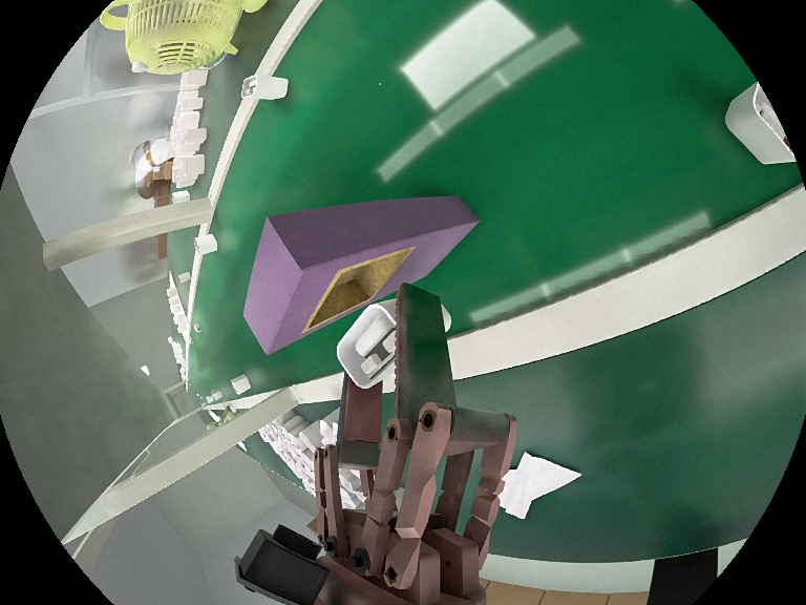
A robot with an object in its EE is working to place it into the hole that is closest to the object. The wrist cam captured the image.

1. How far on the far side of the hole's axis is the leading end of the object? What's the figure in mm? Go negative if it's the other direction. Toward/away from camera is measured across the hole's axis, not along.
7
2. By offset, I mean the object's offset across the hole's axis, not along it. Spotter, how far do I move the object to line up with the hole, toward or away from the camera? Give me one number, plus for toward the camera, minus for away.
+7 mm
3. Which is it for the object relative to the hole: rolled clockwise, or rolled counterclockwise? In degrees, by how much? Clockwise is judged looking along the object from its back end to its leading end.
9° clockwise
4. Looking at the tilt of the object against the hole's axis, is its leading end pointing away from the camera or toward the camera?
Away
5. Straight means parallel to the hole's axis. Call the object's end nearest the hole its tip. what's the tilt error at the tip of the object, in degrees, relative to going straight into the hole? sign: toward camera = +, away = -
-7°
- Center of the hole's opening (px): [358, 288]
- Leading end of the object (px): [381, 316]
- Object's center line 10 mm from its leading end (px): [392, 331]
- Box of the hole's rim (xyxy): [307, 249, 411, 329]
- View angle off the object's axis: 75°
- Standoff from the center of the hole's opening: 18 mm
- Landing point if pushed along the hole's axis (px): [361, 290]
